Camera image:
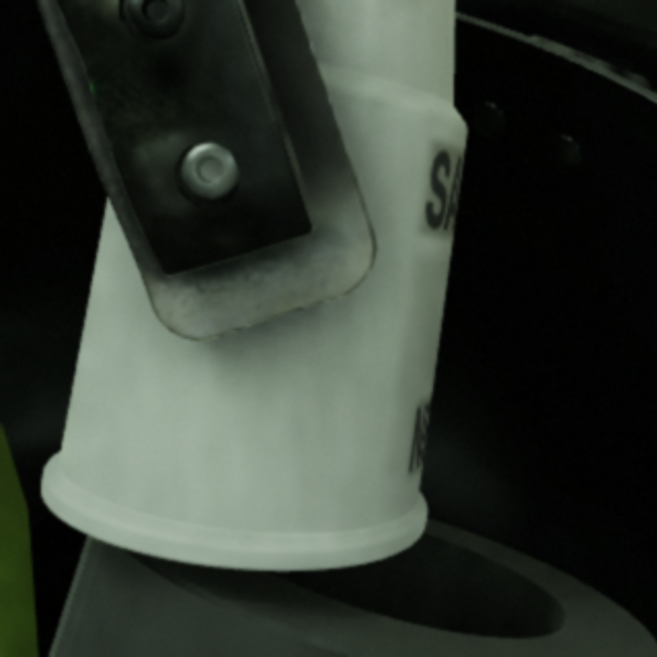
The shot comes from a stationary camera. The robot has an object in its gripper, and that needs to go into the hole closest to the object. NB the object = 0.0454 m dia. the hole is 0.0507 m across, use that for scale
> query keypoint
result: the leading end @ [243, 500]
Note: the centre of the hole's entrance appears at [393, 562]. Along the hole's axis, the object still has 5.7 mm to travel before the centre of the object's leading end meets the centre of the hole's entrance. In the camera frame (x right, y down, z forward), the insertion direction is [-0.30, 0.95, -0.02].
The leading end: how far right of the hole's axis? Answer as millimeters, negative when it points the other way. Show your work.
Leading end at [243, 500], hole at [393, 562]
Gap along the axis ≈ 5.7 mm
Pushed straight in, it lands at [229, 544]
Its miss has a component of 161.9 px left
Scale that way ≈ 7.65 px/mm
Offset = 161.9 / 7.65 = 21.2 mm
Final answer: -21.2

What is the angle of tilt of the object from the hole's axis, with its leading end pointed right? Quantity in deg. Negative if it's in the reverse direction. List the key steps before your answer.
Leading end at [243, 500]
50 mm back along its center line: [307, 95]
If it were straight, that would be at [365, 117]
The difference has a component of 56.5 px left
At about 8.42 px/mm, that's 56.5 / 8.42 = 6.7 mm
Its tail end leans asin(6.7 / 50) = 8° that way, so its leading end points right
Final answer: 8

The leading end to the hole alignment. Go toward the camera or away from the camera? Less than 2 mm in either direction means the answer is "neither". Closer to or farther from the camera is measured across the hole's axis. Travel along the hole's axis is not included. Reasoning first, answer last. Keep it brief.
Leading end at [243, 500], hole at [393, 562]
Gap along the axis ≈ 5.7 mm
Pushed straight in, it lands at [229, 544]
Its miss has a component of 26.6 px toward the camera
Scale that way ≈ 1.95 px/mm
Offset = 26.6 / 1.95 = 13.6 mm
Final answer: away

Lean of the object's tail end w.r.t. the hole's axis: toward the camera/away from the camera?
toward

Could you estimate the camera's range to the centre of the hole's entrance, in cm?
14.3 cm

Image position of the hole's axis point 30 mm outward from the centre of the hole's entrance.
[458, 358]
